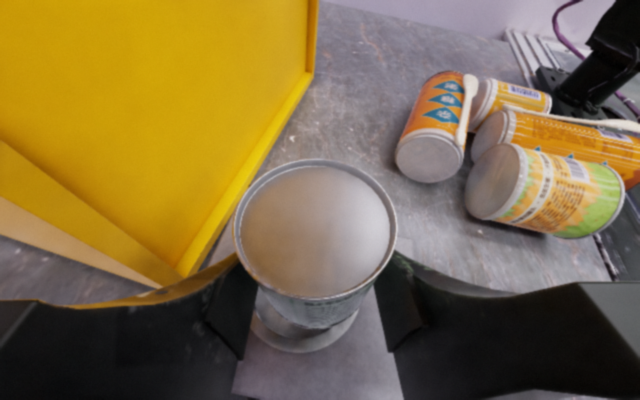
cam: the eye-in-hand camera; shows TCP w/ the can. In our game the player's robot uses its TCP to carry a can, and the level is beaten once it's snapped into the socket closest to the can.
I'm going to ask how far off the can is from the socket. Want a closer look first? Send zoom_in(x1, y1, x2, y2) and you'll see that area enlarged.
zoom_in(200, 190, 400, 390)
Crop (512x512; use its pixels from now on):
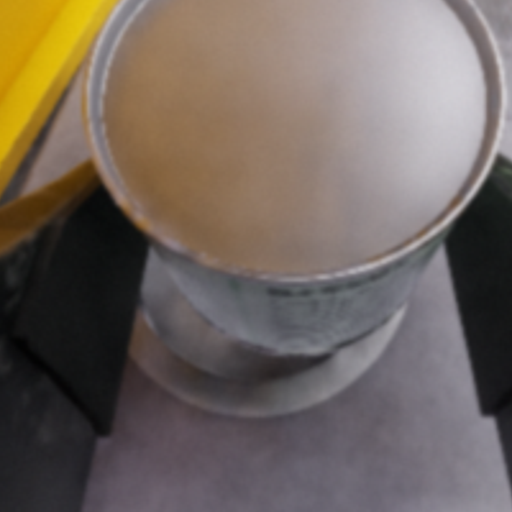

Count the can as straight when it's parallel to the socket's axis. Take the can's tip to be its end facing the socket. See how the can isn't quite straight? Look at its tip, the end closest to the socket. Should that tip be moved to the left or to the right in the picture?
Left

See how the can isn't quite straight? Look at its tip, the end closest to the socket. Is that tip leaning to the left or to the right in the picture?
Right

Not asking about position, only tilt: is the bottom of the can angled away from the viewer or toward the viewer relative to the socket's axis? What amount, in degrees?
toward, 1°

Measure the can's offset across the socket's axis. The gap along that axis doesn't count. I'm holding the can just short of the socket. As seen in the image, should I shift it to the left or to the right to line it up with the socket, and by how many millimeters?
To the left, 8.1 mm

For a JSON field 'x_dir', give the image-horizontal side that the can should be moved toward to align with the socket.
left

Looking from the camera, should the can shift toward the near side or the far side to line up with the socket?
Near side

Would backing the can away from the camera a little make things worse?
Yes
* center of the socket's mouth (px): (261, 229)
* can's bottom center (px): (297, 206)
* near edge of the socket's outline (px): (229, 378)
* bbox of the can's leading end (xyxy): [162, 91, 432, 355]
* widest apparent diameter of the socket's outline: 271 px
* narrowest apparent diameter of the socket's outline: 261 px
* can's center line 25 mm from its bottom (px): (297, 164)
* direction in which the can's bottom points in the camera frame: [-0.01, 0.60, 0.80]
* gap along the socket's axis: 18.4 mm
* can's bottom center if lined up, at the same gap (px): (263, 208)
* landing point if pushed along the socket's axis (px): (292, 227)
